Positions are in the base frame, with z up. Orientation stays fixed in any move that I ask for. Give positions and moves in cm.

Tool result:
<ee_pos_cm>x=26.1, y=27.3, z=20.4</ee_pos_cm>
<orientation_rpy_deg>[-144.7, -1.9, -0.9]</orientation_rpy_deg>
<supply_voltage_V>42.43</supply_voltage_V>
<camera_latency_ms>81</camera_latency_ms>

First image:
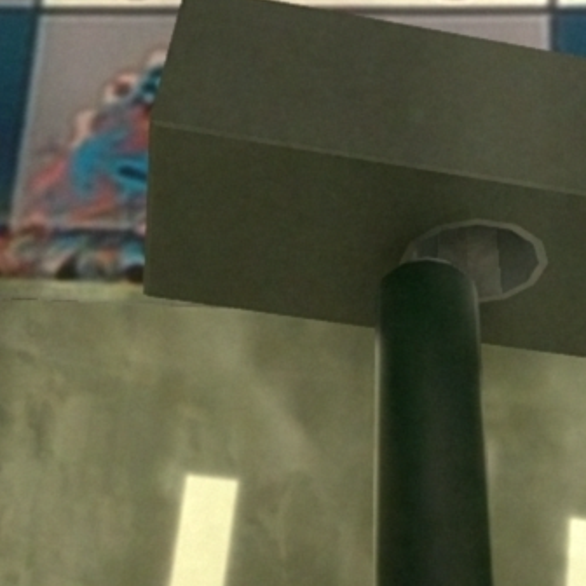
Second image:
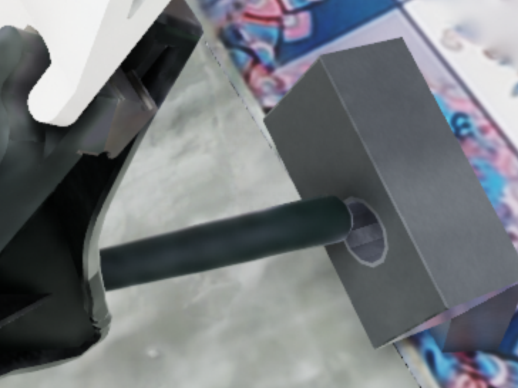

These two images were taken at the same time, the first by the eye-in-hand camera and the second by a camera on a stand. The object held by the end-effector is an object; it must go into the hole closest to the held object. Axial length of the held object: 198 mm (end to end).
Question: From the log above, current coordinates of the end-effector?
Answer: x=26.1, y=27.3, z=20.4
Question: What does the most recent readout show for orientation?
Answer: [-144.7, -1.9, -0.9]
